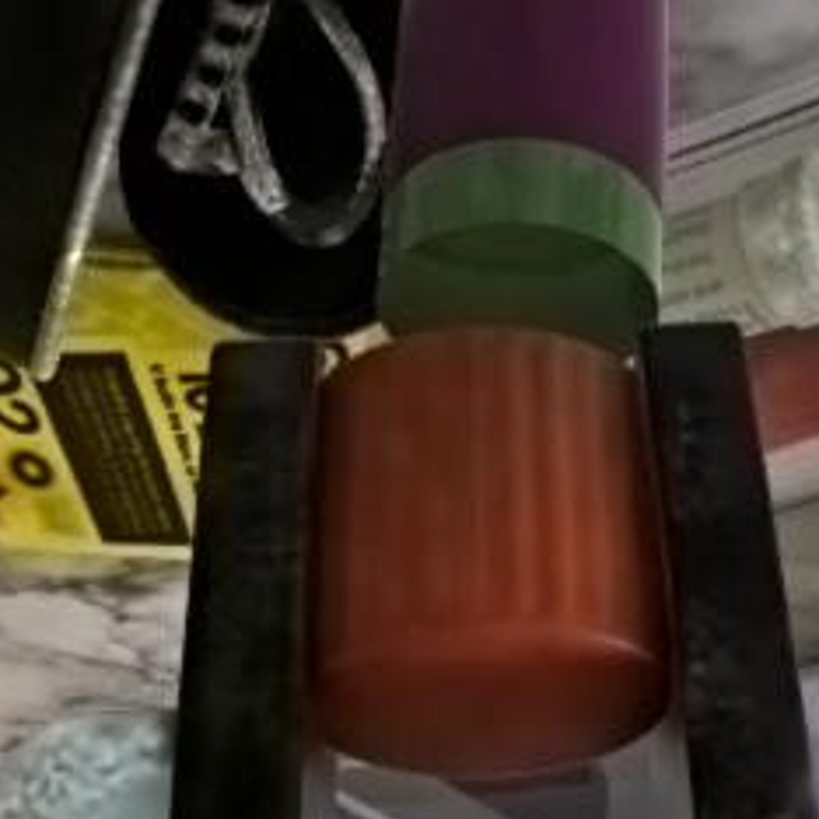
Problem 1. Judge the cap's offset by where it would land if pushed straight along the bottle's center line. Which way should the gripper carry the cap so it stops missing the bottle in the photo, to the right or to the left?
It should carry it to the right.

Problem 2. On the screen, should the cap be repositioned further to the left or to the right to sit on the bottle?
It should be repositioned further to the right.

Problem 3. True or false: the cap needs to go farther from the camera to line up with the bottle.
True

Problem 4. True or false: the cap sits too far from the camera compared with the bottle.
False

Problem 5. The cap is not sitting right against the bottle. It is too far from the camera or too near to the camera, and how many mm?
Too near to the camera, by 1.4 mm.

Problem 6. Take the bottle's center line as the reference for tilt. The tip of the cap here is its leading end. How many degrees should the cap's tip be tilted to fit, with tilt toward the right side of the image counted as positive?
5°

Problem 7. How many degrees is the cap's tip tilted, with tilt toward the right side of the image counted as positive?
-5°
